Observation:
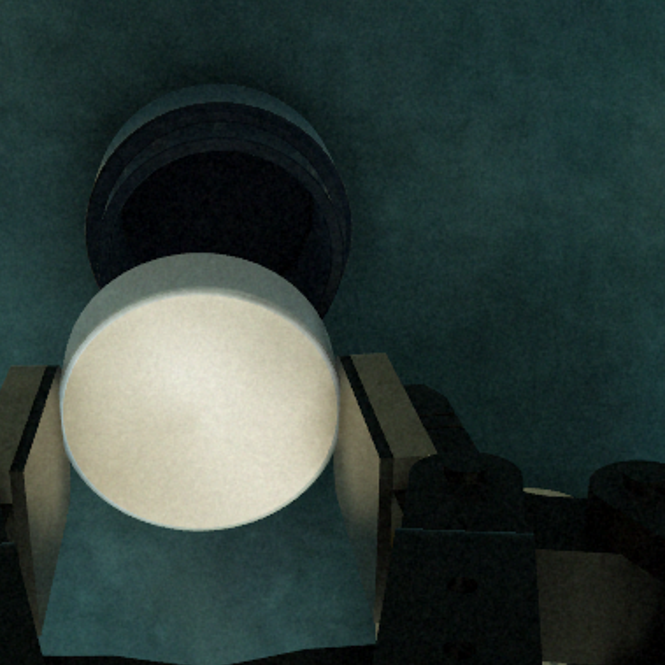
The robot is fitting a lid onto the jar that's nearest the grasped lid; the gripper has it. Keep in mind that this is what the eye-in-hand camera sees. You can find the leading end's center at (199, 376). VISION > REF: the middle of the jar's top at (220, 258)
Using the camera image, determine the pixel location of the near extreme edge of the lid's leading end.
(194, 252)
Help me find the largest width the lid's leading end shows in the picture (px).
270
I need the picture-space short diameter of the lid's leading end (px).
233
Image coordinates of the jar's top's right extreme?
(345, 254)
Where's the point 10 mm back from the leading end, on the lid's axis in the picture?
(200, 411)
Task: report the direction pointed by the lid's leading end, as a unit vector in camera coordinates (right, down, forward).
[-0.02, -0.32, 0.95]
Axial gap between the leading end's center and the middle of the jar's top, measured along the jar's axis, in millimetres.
2.5 mm
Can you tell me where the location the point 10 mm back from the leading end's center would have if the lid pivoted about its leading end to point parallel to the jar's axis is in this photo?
(199, 406)
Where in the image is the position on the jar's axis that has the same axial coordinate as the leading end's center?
(221, 264)
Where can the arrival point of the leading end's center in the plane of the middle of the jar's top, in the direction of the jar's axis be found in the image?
(199, 369)
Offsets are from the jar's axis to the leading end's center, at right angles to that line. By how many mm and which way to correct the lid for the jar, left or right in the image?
3.7 mm right
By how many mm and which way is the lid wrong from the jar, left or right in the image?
3.7 mm left
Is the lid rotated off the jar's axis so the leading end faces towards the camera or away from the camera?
Towards
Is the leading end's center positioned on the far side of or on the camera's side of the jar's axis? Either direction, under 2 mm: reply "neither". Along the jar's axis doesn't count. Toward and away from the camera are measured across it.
Far side
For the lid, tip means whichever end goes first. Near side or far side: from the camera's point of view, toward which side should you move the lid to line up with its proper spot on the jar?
Near side
